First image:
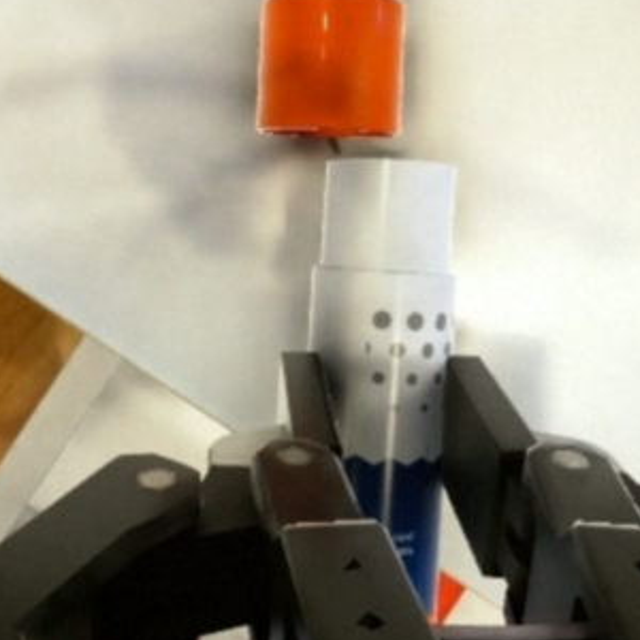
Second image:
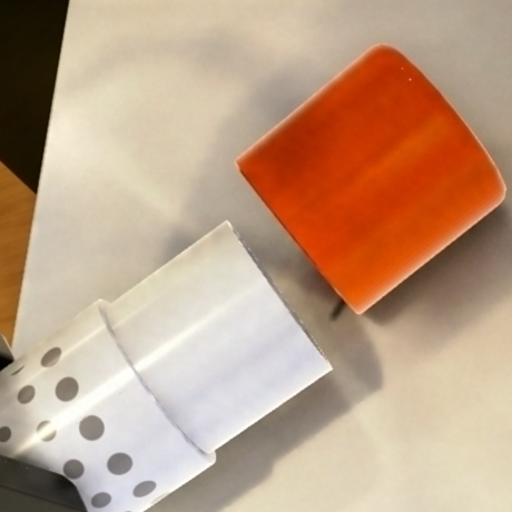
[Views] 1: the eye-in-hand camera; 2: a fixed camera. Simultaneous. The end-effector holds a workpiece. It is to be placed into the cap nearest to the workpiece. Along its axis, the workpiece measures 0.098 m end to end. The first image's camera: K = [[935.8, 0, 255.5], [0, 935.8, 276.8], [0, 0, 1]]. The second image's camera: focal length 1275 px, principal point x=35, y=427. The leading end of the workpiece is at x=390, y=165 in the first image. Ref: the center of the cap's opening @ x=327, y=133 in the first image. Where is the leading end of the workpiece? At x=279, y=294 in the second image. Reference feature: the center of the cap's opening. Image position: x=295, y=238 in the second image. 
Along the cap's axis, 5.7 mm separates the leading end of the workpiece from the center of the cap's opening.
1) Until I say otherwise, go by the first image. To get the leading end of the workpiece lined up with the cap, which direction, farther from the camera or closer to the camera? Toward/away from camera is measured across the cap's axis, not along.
Farther

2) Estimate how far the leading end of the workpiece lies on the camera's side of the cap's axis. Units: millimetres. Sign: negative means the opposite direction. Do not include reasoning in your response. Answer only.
4

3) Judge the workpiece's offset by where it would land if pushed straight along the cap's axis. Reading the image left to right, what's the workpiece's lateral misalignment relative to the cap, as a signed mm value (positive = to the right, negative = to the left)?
+12 mm

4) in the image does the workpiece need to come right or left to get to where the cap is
left
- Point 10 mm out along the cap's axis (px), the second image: x=238, y=284

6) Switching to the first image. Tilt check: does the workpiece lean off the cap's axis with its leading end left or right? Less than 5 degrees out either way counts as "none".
none
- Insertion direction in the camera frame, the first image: [0.04, -0.99, -0.10]
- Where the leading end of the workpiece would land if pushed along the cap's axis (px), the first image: x=392, y=134

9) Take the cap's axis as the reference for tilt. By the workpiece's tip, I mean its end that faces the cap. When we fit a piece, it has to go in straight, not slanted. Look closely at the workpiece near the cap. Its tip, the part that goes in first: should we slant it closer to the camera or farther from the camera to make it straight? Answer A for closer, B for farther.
A
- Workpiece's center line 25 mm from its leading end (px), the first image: x=382, y=300
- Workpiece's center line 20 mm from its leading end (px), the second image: x=153, y=383
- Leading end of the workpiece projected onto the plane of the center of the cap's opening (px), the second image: x=315, y=265
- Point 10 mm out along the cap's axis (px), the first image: x=325, y=186
